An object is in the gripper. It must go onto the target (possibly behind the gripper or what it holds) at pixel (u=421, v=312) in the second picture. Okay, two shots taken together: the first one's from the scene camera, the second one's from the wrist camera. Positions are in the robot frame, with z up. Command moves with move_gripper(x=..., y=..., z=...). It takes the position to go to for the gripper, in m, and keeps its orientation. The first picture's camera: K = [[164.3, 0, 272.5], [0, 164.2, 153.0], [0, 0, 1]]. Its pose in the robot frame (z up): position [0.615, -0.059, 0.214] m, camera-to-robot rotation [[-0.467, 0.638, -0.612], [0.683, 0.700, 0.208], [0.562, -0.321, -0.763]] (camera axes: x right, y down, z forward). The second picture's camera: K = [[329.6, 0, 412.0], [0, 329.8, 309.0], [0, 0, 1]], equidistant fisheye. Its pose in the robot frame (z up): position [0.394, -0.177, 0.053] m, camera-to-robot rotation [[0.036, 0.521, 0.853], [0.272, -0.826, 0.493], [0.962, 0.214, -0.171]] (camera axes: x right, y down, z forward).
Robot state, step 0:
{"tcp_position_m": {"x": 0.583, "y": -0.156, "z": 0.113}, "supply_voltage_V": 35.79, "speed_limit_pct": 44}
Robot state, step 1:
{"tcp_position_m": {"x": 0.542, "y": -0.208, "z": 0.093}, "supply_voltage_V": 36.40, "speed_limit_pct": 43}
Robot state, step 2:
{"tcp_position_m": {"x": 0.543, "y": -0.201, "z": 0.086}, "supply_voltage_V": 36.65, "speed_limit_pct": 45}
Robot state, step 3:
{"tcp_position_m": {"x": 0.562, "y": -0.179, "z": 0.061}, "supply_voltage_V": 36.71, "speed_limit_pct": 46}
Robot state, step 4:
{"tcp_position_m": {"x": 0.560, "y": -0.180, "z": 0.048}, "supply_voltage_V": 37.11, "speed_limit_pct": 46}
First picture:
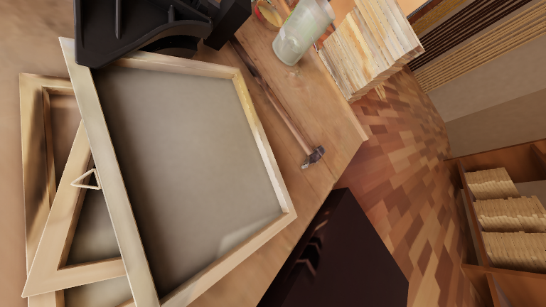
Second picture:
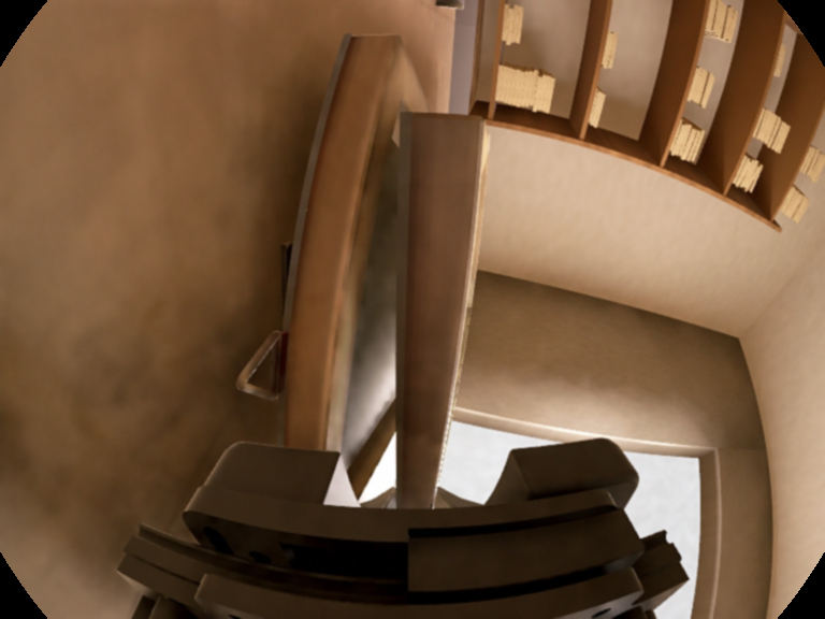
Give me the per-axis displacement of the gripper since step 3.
{"x": -0.002, "y": -0.001, "z": -0.013}
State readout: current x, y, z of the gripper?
{"x": 0.560, "y": -0.180, "z": 0.048}
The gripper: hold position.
move_gripper(x=0.560, y=-0.180, z=0.048)
